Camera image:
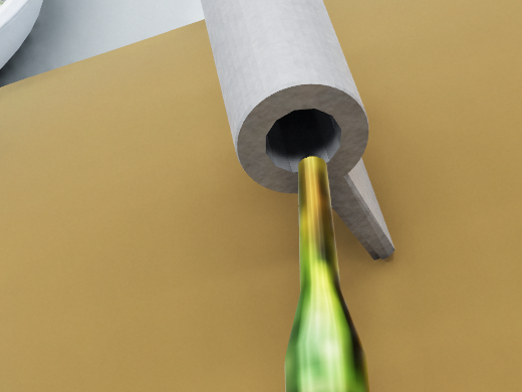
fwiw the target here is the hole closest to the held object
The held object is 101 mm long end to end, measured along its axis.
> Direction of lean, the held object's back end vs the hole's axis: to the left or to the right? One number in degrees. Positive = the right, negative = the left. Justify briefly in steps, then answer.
Leading end at (312, 166)
20 mm back along its center line: (322, 317)
If it were straight, that would be at (352, 294)
The difference has a component of 35.5 px to the left
At about 10.25 px/mm, that's 35.5 / 10.25 = 3.5 mm
Its back end leans asin(3.5 / 20) = 10° that way, so its leading end points to the right
So: -10
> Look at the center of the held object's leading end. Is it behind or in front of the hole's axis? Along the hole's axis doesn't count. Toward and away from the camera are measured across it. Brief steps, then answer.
Leading end at (312, 166), hole at (303, 141)
Gap along the axis ≈ 6.6 mm
Pushed straight in, it lands at (301, 130)
Its miss has a component of 11.1 px toward the viewer
Scale that way ≈ 6.99 px/mm
Offset = 11.1 / 6.99 = 1.6 mm
So: In front
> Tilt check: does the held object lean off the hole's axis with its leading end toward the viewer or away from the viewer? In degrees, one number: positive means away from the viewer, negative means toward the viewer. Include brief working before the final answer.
If it were straight, the held object would be seen about 40° from end-on
It's seen about 48° from end-on
Its back end leans 48 - 40 = 8° away from the viewer, so its leading end points toward the viewer
So: -8
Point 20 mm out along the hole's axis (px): (340, 259)
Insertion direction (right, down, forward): [-0.20, -0.72, 0.67]
